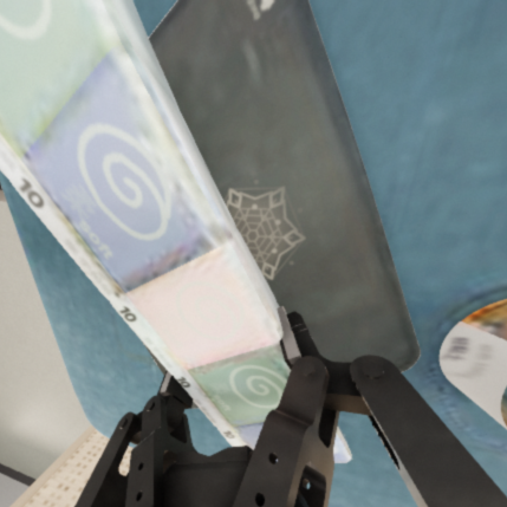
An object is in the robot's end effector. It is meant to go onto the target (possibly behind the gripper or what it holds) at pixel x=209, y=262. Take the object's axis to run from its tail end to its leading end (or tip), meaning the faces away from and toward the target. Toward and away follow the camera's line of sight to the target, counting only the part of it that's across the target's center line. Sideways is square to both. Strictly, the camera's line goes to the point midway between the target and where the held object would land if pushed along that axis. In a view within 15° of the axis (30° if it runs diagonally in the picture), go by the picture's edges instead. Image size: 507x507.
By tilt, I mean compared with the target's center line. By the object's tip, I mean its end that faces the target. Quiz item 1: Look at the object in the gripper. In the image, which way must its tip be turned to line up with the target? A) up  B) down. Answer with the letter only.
B

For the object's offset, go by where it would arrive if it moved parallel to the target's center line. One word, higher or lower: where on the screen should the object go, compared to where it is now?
higher

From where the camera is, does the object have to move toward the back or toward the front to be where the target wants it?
back

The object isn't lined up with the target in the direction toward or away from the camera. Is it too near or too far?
Too near
